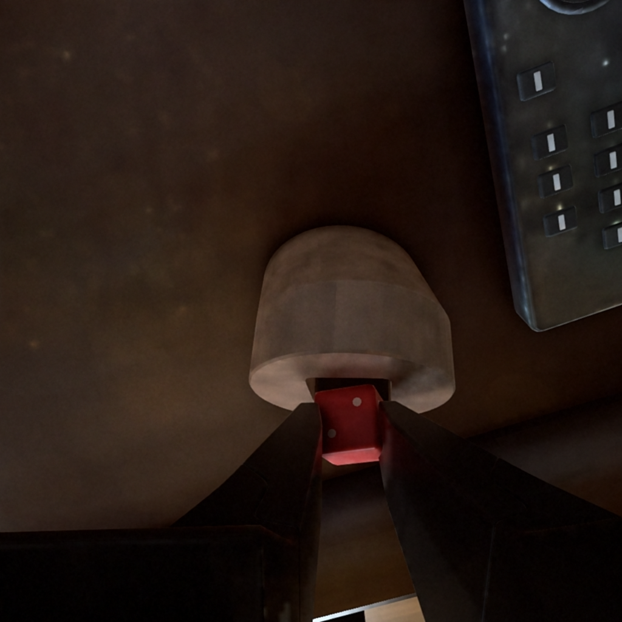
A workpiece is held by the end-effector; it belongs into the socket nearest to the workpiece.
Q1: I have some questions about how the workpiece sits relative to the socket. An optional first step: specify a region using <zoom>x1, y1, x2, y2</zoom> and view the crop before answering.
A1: <zoom>260, 310, 430, 480</zoom>
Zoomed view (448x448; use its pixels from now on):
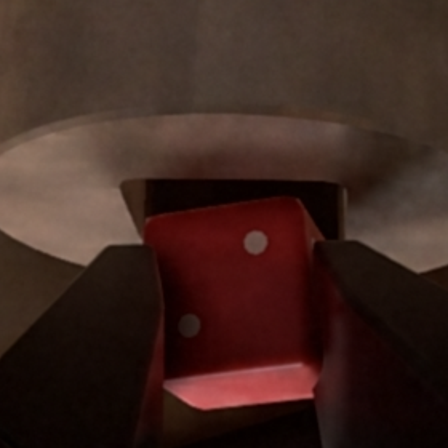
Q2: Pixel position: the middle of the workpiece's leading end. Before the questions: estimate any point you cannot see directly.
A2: (236, 225)
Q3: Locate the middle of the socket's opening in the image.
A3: (236, 216)
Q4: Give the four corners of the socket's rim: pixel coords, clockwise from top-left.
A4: (113, 177), (347, 180), (345, 251), (144, 247)
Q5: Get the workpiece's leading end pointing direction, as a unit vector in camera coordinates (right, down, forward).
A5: [-0.04, -0.87, 0.48]
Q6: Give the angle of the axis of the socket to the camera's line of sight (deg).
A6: 72°
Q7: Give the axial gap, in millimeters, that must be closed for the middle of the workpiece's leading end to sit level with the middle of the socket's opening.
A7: 0.9 mm
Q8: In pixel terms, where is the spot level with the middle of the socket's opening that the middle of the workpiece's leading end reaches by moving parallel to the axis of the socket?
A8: (237, 215)
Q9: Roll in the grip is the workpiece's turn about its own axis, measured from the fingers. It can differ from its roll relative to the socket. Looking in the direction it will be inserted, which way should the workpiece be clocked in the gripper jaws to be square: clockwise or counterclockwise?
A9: Clockwise
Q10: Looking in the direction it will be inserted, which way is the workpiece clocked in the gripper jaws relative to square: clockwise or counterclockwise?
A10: Counterclockwise
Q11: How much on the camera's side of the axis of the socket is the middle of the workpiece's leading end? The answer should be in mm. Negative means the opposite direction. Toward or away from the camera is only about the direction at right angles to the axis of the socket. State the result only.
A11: 0.4
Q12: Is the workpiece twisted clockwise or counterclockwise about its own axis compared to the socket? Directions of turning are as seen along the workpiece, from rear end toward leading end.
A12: Counterclockwise
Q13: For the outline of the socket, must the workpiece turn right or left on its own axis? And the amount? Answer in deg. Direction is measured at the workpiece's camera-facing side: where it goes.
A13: Right, 10°
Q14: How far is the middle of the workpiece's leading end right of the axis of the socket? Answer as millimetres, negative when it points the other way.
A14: 0.0
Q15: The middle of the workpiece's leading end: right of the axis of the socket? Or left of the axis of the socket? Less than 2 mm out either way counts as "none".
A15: none
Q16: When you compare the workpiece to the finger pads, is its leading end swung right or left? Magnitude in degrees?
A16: Left, 1°
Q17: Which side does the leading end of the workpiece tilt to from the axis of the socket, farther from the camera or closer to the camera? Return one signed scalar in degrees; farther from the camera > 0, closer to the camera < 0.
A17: 1
